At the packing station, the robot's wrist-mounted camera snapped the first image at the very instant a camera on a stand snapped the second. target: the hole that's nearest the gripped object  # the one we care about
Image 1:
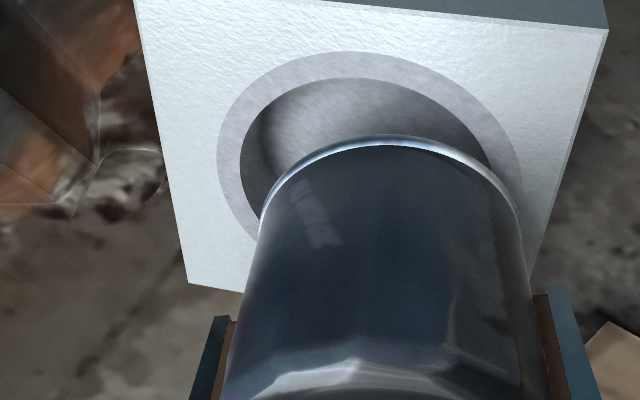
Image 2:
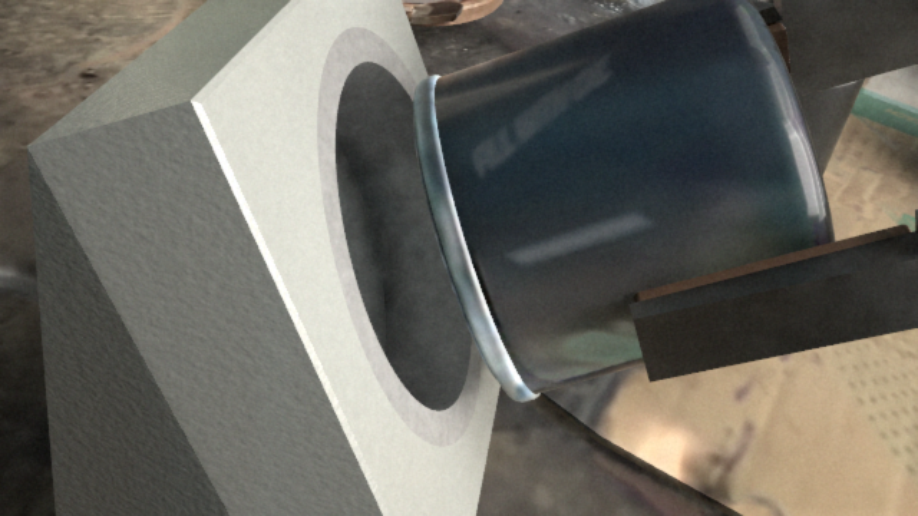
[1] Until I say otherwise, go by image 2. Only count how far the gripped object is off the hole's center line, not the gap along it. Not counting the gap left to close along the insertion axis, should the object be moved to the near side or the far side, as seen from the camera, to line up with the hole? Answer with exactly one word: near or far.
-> near
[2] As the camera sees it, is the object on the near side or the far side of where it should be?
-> the far side
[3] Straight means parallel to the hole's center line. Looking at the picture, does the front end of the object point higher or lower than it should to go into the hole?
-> lower
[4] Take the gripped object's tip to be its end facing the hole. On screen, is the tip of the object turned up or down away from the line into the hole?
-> down
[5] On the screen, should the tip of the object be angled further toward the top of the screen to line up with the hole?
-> Yes
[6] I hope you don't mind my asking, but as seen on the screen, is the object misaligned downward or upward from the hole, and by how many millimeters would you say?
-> Downward, 3.8 mm
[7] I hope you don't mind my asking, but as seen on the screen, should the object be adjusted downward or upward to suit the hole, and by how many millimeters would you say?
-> Upward, 3.8 mm
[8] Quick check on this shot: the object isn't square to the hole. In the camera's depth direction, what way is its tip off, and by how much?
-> Toward the camera, 5.9°
